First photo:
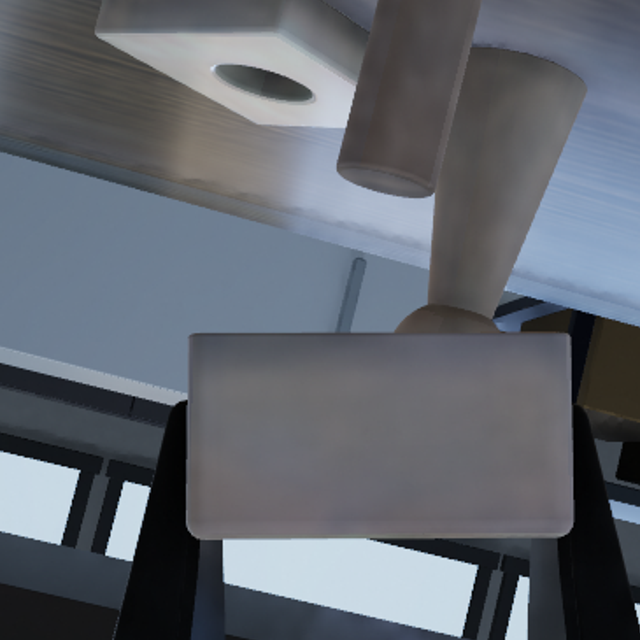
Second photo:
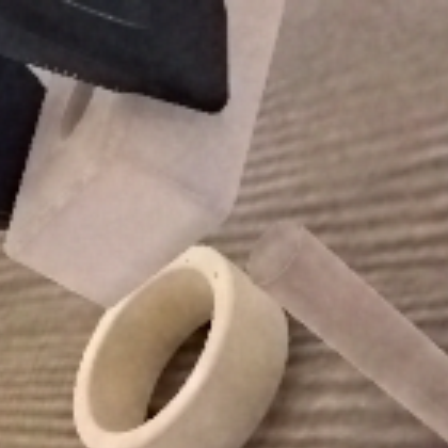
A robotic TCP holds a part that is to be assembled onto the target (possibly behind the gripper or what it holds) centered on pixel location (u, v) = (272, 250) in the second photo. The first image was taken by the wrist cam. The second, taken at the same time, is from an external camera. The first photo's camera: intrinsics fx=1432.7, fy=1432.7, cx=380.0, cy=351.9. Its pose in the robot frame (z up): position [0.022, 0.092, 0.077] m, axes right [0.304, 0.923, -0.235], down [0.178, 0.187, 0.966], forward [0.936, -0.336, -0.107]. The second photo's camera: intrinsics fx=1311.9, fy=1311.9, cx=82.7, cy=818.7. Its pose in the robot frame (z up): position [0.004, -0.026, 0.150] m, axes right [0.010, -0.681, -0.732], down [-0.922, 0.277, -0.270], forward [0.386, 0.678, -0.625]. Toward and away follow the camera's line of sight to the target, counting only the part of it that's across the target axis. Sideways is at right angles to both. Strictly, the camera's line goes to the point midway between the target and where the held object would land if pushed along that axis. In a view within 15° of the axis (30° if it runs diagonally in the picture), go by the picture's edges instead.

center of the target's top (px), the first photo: (383, 183)
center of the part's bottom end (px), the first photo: (377, 350)
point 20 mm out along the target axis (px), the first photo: (327, 413)
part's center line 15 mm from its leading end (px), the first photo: (378, 524)
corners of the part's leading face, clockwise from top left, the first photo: (184, 332), (576, 331), (530, 365), (219, 366)
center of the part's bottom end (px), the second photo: (191, 163)
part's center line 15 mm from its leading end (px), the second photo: (84, 100)
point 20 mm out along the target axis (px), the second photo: (161, 156)
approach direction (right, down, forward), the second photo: [0.73, 0.27, 0.63]
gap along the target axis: 13.4 mm
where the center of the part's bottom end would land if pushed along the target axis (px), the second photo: (263, 225)
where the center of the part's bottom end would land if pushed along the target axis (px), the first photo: (413, 202)

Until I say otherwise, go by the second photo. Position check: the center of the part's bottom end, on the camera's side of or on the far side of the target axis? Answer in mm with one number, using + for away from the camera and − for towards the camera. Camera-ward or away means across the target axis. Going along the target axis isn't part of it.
+5.0

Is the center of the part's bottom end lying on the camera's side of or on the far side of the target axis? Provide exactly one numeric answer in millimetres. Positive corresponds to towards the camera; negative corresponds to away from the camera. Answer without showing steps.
-5.0

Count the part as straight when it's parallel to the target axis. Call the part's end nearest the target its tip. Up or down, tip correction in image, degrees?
Down 9°

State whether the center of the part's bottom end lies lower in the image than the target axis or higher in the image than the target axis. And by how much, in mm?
higher, 1.5 mm

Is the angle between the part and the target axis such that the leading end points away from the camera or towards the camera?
towards

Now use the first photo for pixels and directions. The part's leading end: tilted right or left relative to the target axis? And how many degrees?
left, 14°

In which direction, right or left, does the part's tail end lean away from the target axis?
right

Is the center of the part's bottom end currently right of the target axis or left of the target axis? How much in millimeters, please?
right, 2.9 mm

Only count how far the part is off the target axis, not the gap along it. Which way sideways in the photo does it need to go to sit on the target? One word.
left
